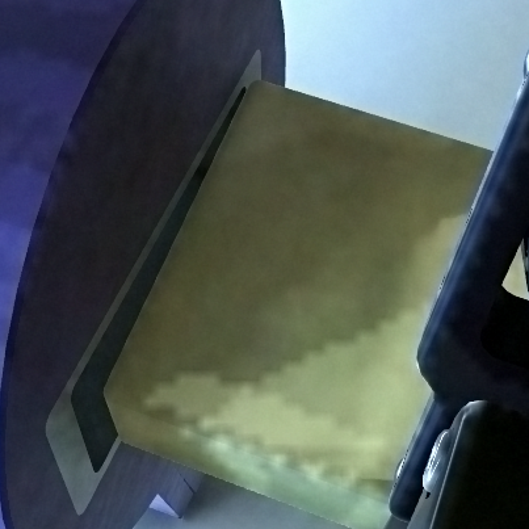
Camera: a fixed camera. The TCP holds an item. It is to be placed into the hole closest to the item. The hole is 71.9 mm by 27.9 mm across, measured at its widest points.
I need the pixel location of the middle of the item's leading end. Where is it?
(184, 256)

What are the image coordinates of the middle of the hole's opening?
(173, 274)

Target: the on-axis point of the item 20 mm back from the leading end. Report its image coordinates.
(289, 291)

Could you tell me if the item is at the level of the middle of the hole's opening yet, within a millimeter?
yes

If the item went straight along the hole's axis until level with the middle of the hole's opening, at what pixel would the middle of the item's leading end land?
(180, 254)

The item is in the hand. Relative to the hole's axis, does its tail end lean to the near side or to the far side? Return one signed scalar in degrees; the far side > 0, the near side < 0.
4

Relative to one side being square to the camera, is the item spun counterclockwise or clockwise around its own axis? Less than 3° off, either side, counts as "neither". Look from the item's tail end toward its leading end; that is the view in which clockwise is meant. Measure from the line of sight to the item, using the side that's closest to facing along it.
clockwise

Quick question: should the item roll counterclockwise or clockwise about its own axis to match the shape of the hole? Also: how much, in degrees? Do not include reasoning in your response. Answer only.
8° clockwise

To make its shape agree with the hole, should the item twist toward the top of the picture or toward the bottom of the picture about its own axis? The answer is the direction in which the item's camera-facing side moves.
up

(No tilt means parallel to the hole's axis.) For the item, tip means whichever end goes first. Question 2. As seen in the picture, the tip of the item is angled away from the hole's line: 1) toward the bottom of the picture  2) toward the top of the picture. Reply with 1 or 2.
2

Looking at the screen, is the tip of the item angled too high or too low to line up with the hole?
Too high
